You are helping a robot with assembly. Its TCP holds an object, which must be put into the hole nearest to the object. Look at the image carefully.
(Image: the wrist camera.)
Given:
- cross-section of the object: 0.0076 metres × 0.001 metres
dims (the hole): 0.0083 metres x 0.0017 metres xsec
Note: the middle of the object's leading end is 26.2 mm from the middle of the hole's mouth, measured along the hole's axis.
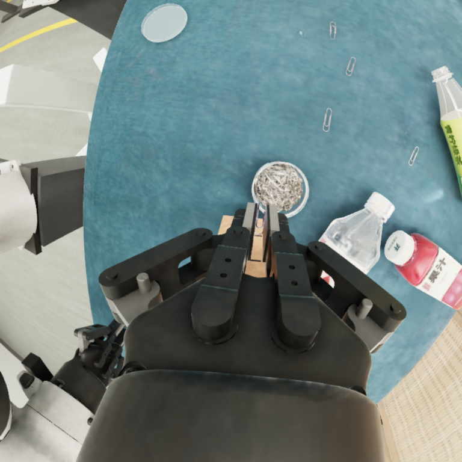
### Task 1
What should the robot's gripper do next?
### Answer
It's lined up and straight, so push it straight in.
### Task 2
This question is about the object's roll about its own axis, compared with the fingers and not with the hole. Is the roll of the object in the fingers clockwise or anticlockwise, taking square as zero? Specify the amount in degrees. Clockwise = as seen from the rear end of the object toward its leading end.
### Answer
Hard to tell from this view: probably between 15 degrees clockwise and 21 degrees anticlockwise. I'd look again from closer, or from another side.
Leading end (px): (258, 234)
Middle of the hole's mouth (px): (255, 260)
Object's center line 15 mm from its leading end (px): (260, 217)
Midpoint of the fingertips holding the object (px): (260, 221)
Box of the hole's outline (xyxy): [250, 259, 260, 261]
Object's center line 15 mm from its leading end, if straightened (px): (260, 217)
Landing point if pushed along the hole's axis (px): (255, 260)
